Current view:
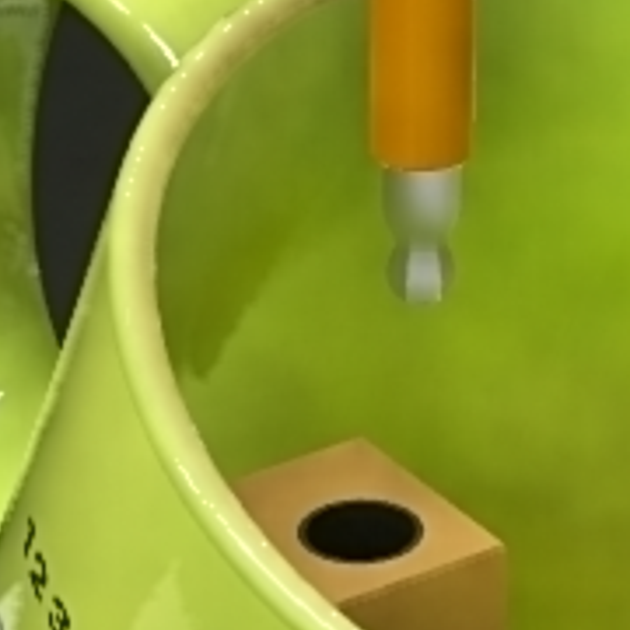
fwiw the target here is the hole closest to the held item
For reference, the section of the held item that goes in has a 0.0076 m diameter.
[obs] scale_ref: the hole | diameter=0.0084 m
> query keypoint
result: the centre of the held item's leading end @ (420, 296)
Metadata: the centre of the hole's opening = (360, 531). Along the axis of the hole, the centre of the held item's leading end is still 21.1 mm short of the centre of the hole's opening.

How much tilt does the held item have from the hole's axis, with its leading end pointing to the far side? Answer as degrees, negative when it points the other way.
-6
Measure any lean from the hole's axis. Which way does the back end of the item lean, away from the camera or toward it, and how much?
Away from the camera, 6 degrees.
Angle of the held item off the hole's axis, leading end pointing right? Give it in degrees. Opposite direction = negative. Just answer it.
-1
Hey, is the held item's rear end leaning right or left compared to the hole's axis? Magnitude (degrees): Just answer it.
Right, 1°
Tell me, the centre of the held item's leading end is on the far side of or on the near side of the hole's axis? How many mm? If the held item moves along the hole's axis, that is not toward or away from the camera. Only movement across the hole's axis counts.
Near side, 2 mm
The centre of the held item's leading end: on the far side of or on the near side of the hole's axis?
Near side
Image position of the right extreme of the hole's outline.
(416, 530)
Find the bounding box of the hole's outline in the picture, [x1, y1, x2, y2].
[305, 503, 416, 560]
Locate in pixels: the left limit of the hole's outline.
(304, 532)
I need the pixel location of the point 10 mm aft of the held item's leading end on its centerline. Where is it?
(421, 170)
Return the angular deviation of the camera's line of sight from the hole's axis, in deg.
59°
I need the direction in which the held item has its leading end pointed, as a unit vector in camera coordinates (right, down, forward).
[-0.02, 0.92, 0.39]
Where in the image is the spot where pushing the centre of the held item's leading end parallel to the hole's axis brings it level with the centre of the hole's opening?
(424, 542)
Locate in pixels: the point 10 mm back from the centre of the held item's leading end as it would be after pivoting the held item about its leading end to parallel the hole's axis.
(418, 176)
